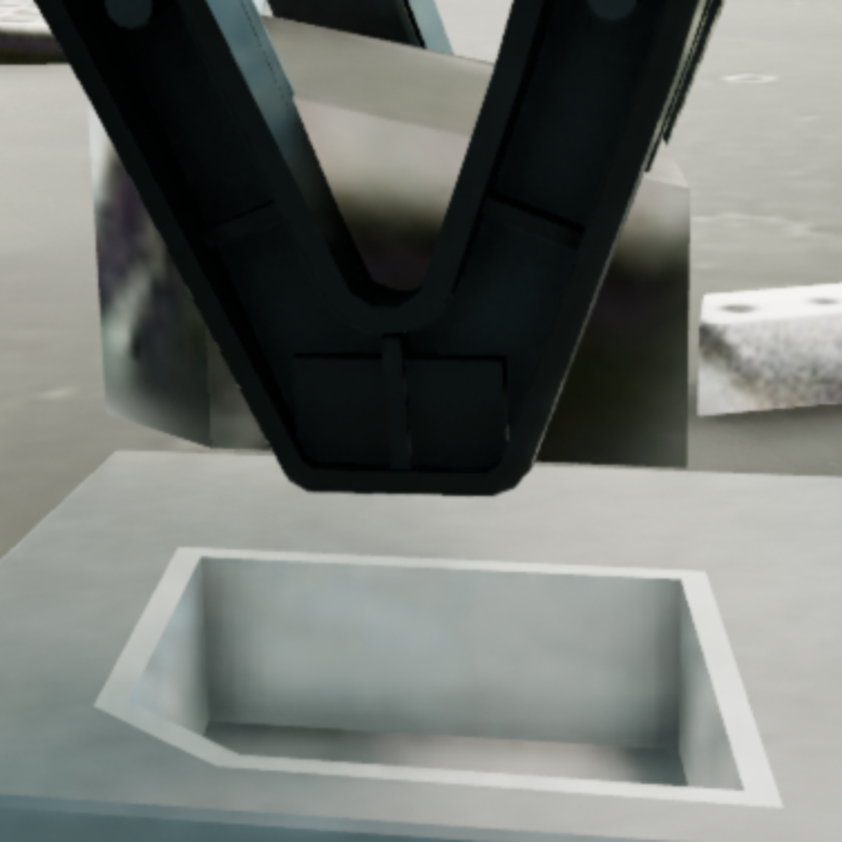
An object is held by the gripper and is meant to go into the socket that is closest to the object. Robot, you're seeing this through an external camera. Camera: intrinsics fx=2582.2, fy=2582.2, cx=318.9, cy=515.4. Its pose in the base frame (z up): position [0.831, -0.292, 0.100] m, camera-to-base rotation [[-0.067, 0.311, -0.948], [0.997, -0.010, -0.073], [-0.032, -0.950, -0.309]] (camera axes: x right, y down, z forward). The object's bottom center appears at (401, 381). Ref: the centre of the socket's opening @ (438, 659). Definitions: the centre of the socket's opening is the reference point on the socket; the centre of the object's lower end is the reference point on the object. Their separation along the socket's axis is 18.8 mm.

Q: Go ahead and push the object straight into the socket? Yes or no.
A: No. Shift the object 2.0 mm right. Then guide it straight in.

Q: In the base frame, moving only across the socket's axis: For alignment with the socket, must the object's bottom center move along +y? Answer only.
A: Yes

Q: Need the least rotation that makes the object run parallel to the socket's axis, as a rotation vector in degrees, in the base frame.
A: [0, 0, 0]

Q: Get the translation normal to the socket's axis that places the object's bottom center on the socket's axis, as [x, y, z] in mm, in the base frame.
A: [0.8, 2.1, 0.0]

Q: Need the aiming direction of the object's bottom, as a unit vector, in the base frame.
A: [0.00, 0.00, -1.00]

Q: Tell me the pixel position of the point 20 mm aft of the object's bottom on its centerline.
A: (394, 69)

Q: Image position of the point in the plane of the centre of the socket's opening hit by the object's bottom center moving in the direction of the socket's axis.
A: (408, 655)

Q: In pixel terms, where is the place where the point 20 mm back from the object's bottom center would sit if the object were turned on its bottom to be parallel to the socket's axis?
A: (394, 68)
